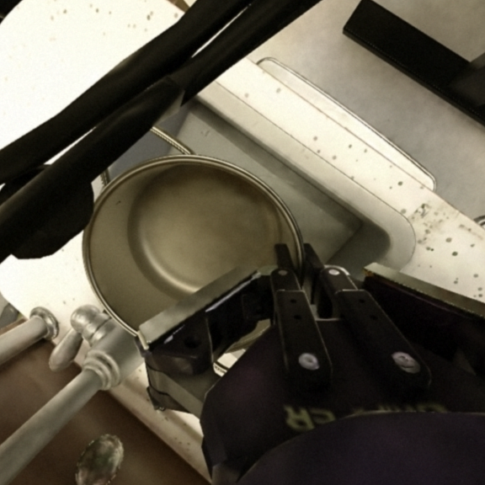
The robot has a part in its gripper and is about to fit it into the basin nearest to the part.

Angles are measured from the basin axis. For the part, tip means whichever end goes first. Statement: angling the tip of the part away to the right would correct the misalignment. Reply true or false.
true
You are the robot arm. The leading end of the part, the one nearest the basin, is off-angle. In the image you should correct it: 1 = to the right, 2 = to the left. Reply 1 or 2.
1
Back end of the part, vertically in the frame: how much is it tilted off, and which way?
5°, down
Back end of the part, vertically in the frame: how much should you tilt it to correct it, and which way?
5°, up
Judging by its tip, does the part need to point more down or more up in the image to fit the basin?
down
